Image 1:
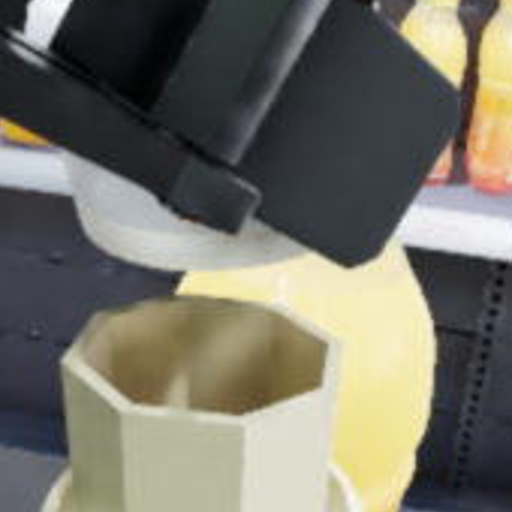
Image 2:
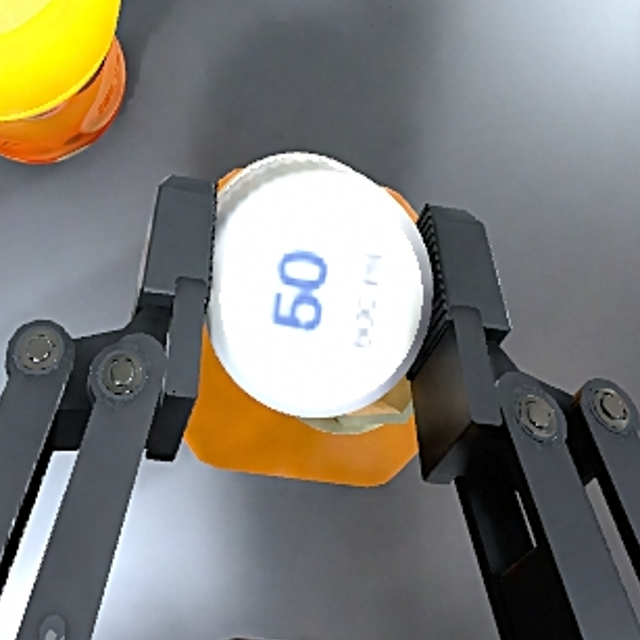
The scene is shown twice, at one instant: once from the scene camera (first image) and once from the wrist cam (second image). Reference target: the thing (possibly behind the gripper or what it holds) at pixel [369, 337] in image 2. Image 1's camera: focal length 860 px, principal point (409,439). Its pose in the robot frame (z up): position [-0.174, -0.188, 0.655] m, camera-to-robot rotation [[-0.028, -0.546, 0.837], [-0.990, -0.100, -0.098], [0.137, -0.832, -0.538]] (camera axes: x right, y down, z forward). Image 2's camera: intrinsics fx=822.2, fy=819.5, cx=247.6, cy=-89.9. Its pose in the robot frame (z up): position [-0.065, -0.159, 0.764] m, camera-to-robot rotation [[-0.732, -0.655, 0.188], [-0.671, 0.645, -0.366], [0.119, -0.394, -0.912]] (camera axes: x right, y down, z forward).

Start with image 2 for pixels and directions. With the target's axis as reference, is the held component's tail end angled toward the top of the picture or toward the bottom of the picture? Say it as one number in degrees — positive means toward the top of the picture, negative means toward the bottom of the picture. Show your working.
Leading end at (296,258)
20 mm back along its center line: (321,292)
If it were straight, that would be at (322,257)
The difference has a component of 35.9 px toward the bottom of the picture
At about 8.06 px/mm, that's 35.9 / 8.06 = 4.5 mm
Its tail end leans asin(4.5 / 20) = 13° that way, so its leading end points toward the top of the picture
Answer: -13
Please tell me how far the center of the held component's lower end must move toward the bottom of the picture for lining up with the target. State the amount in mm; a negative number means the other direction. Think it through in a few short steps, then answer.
Leading end at (296,258), target at (369,337)
Gap along the axis ≈ 9.4 mm
Pushed straight on, it lands at (287,258)
Its miss has a component of 79.3 px toward the top of the picture
Scale that way ≈ 6.61 px/mm
Offset = 79.3 / 6.61 = 12.0 mm
Answer: 12.0
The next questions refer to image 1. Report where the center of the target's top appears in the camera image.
(211,351)
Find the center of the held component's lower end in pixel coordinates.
(237,195)
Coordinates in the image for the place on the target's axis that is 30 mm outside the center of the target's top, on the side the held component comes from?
(216,4)
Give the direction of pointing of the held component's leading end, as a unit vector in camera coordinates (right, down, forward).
[0.03, 0.75, 0.66]
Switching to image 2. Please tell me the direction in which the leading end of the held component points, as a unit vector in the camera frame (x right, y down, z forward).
[-0.11, 0.18, 0.98]
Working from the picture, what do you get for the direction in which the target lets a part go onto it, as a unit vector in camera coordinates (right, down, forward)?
[-0.12, 0.39, 0.91]
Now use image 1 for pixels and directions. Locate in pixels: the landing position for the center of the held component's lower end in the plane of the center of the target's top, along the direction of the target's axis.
(235,277)
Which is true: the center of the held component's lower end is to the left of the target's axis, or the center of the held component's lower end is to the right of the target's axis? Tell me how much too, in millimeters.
right, 2.3 mm
